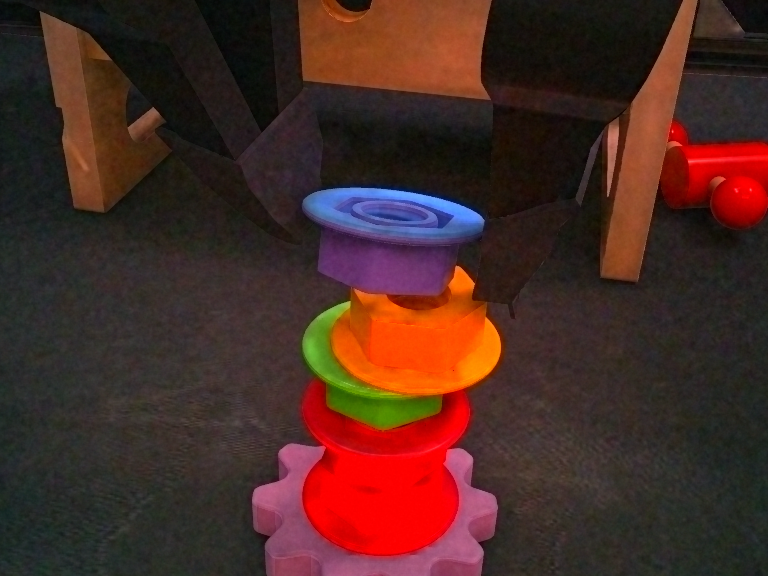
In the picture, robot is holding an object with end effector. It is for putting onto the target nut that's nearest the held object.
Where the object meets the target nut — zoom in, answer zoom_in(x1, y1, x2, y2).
zoom_in(140, 170, 500, 530)
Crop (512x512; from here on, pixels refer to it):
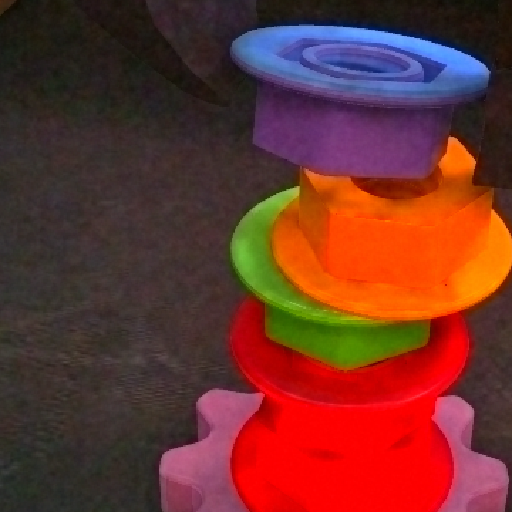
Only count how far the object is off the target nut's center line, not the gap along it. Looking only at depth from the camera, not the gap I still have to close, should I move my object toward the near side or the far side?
Toward the far side.
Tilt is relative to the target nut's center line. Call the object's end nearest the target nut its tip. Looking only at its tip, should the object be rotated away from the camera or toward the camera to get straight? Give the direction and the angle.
Away from the camera, 13°
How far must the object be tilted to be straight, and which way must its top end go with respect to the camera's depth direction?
13 degrees, top end toward the camera
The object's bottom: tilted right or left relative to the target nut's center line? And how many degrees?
4° left
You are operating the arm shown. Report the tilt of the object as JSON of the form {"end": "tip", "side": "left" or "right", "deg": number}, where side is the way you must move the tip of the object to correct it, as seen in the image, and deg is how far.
{"end": "tip", "side": "right", "deg": 4}
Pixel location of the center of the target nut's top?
(396, 172)
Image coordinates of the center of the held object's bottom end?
(351, 147)
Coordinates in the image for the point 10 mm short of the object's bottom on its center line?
(360, 76)
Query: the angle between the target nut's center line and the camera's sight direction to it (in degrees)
58
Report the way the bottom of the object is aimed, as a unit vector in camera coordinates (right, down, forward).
[-0.12, 0.94, 0.32]
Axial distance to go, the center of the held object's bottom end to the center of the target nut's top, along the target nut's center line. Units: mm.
4.4 mm
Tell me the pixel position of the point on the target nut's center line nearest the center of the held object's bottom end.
(397, 144)
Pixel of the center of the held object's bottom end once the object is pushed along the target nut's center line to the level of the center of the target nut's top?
(349, 175)
